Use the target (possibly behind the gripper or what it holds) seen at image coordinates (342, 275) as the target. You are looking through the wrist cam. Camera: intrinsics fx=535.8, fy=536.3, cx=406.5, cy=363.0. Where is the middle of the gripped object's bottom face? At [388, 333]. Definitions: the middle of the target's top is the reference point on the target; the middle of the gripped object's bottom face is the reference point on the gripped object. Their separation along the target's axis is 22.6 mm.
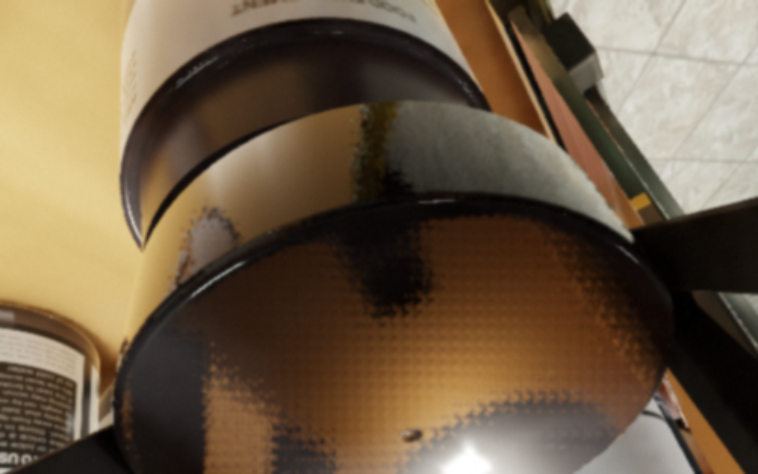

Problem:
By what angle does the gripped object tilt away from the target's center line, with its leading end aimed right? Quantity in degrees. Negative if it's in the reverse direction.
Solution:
+2.9
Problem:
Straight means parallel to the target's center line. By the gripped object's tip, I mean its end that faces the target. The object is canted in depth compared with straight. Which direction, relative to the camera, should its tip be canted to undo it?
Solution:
Toward the camera
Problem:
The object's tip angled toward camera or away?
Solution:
away
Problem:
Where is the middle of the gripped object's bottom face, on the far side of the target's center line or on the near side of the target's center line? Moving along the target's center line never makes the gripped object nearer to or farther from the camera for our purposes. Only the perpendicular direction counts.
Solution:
near side
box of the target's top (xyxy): [145, 109, 515, 370]
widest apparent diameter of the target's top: 373 px
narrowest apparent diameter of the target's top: 255 px
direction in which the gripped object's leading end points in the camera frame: [-0.18, -0.75, 0.63]
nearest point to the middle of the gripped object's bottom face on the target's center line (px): [362, 357]
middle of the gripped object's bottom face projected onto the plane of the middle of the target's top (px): [365, 250]
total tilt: 10.6°
